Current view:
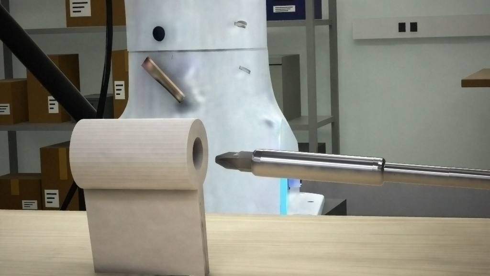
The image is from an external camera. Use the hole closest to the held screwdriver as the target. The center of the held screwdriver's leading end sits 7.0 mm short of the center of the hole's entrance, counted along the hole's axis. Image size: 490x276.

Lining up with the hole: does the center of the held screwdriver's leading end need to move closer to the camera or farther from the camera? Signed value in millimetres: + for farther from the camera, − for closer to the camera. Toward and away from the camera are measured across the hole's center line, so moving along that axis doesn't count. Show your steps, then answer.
Leading end at [215, 159], hole at [197, 153]
Gap along the axis ≈ 7.0 mm
Pushed straight in, it lands at [197, 159]
Its miss has a component of 0.0 px closer to the camera
Scale that way ≈ 0.84 px/mm
Offset = 0.0 / 0.84 = 0.0 mm
=> 0.0
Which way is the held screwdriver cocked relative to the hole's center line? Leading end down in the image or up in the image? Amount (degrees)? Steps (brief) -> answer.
Leading end at [215, 159]
50 mm back along its center line: [351, 169]
If it were straight, that would be at [350, 159]
The difference has a component of 10.2 px down in the image
At about 2.82 px/mm, that's 10.2 / 2.82 = 3.6 mm
Its back end leans asin(3.6 / 50) = 4° that way, so its leading end points up in the image
=> 4° up
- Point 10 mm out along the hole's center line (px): [223, 153]
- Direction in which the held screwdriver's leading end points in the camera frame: [-0.97, -0.07, 0.24]
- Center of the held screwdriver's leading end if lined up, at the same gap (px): [215, 153]
